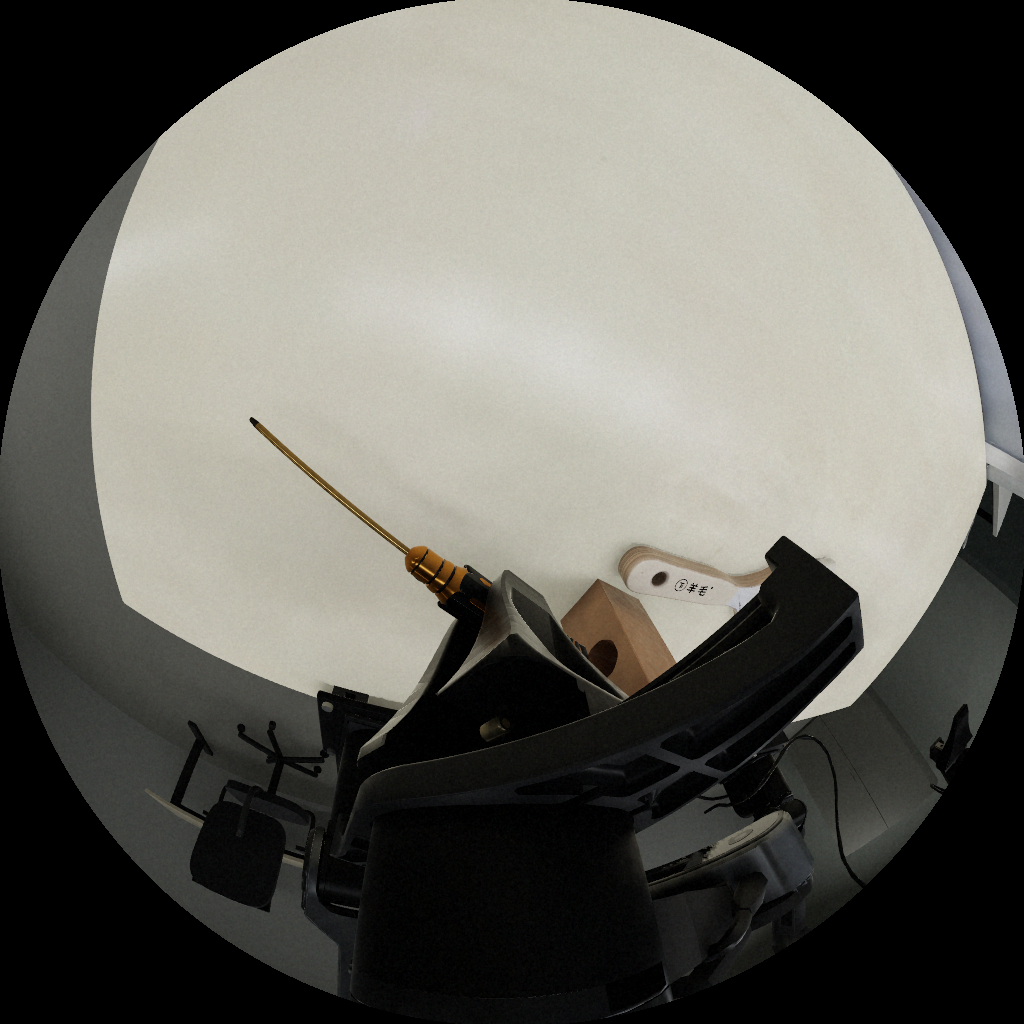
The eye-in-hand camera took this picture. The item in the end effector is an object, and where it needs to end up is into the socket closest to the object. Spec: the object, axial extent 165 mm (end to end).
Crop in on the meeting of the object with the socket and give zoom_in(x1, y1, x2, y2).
zoom_in(430, 520, 770, 860)
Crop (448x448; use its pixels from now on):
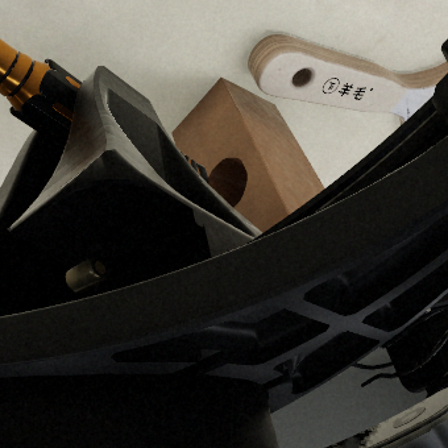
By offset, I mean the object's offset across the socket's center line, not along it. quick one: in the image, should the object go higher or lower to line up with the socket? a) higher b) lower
a
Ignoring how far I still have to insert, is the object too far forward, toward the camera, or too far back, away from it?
It's too far forward.
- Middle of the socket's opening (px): (225, 185)
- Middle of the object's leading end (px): (188, 190)
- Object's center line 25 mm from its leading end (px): (134, 157)
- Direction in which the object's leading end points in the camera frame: [0.74, 0.62, 0.26]
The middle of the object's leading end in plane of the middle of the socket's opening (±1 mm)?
No
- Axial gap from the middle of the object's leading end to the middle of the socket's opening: 28.6 mm
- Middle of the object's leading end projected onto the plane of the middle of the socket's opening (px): (245, 208)
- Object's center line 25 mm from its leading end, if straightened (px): (127, 170)
